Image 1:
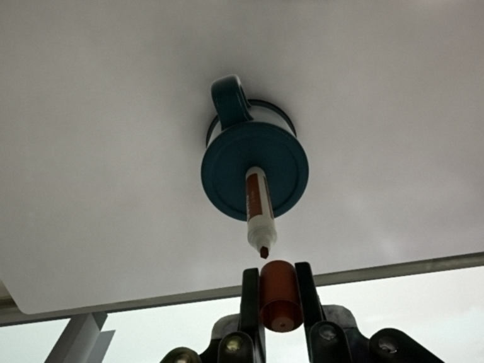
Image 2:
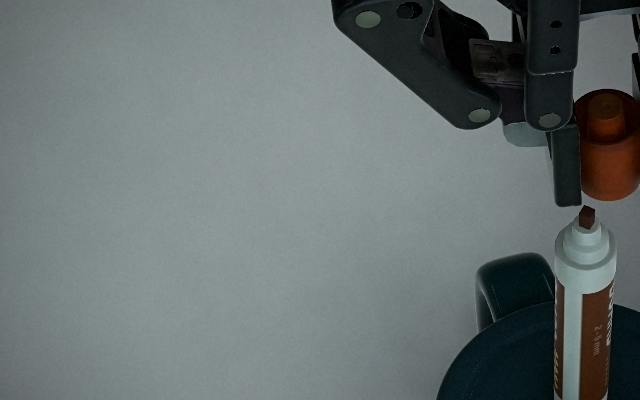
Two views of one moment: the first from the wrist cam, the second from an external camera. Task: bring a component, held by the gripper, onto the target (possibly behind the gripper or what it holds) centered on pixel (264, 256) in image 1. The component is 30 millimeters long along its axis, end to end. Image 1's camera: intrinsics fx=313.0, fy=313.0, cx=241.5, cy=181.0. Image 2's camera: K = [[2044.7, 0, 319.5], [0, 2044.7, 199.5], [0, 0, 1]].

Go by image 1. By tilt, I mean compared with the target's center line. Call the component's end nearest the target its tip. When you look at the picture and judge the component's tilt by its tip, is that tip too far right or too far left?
The tip is too far right.

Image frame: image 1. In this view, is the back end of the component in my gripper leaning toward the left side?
Yes

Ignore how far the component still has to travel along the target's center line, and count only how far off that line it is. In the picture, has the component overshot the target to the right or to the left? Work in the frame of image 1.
It has overshot to the right.

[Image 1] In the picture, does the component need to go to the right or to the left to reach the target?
It needs to go to the left.
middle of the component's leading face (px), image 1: x=278, y=274
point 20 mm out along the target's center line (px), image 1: x=267, y=282
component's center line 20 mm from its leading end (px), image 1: x=280, y=305
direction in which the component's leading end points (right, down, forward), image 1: [0.05, -0.40, 0.92]
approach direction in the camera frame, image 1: [-0.01, -0.41, 0.91]
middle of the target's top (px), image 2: x=587, y=211
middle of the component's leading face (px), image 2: x=608, y=175
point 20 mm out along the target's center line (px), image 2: x=588, y=168
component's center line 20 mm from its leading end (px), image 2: x=606, y=130
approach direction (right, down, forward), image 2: [0.09, 0.58, 0.81]
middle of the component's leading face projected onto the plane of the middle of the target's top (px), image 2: x=607, y=208
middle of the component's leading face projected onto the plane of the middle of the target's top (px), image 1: x=275, y=254
